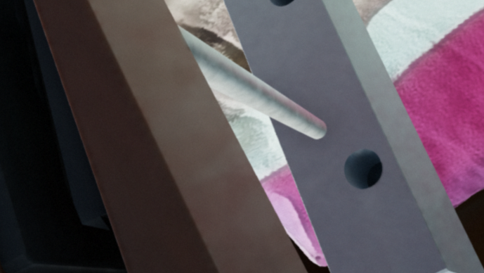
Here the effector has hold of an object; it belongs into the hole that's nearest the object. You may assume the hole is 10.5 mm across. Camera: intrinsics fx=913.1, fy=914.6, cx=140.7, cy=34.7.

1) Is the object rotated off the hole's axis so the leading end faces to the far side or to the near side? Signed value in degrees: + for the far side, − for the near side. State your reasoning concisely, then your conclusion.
If it were straight, the object would be seen about 29° from end-on
It's seen about 19° from end-on
Its tail end leans 29 - 19 = 10° to the near side, so its leading end points to the far side
Answer: 10

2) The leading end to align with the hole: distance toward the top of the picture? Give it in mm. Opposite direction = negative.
-3.7
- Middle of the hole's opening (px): (362,168)
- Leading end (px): (318,129)
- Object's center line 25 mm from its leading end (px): (284,110)
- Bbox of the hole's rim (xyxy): [344, 148, 382, 188]
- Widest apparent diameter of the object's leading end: 20 px
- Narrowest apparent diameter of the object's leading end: 19 px
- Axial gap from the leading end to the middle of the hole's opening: 31.8 mm
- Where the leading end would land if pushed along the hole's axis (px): (371,157)
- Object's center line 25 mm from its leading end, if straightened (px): (267,103)
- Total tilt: 10°
